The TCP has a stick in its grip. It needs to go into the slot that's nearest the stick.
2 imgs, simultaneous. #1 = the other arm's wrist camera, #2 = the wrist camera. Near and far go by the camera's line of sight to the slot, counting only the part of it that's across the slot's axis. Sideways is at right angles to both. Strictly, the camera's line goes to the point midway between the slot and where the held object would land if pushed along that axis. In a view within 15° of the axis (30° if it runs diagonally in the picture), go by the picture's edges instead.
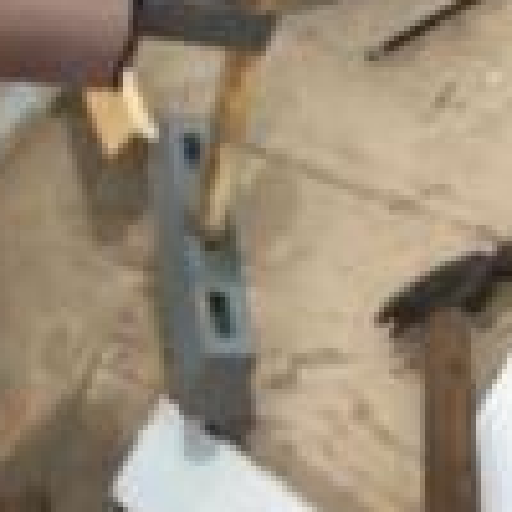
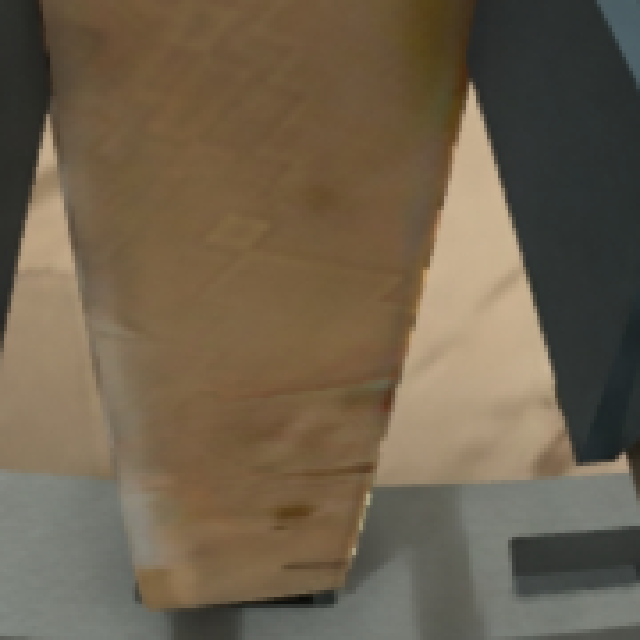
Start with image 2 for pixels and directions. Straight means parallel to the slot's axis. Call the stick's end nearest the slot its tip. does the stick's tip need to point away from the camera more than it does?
no

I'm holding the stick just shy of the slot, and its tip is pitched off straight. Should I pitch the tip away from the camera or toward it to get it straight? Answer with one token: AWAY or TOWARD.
TOWARD

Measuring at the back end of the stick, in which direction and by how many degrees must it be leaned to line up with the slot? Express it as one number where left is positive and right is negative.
-4°

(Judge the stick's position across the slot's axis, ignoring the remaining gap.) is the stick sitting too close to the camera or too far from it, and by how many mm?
too close to the camera, 1.5 mm

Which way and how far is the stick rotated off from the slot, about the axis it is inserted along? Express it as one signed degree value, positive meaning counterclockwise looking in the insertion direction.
+7°

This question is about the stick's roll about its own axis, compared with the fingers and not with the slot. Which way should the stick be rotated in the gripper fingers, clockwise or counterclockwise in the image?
Clockwise

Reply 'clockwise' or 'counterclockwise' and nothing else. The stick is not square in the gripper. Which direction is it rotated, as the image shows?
counterclockwise

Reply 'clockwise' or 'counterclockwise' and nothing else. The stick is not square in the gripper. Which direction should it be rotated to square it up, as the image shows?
clockwise
